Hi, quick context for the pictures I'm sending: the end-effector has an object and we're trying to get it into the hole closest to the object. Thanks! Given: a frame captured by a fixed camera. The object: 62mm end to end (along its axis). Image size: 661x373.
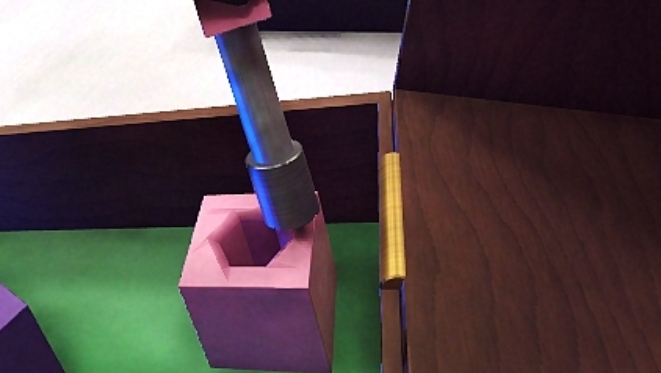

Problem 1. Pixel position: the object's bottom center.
[292, 214]

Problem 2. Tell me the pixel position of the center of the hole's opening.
[250, 236]

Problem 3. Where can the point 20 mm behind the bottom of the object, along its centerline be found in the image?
[264, 125]

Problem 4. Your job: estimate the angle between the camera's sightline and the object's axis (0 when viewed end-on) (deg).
59

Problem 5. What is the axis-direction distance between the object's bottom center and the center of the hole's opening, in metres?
0.0049

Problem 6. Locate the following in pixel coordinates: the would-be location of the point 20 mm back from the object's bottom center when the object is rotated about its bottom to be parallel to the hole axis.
[270, 135]

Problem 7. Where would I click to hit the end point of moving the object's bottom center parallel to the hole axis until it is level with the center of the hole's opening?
[296, 232]

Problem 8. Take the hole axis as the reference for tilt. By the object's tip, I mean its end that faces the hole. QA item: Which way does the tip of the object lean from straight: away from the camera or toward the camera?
The tip leans 12° toward the camera.

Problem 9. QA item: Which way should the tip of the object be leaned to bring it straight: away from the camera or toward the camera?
The tip should be leaned 12° away from the camera.

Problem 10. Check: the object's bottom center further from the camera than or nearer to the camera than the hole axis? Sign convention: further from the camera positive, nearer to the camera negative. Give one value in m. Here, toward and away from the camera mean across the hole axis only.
-0.0022

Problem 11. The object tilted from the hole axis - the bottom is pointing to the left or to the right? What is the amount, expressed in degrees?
1° right

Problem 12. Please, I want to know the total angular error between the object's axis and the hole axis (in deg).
13

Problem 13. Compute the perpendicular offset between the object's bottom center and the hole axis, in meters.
0.0097
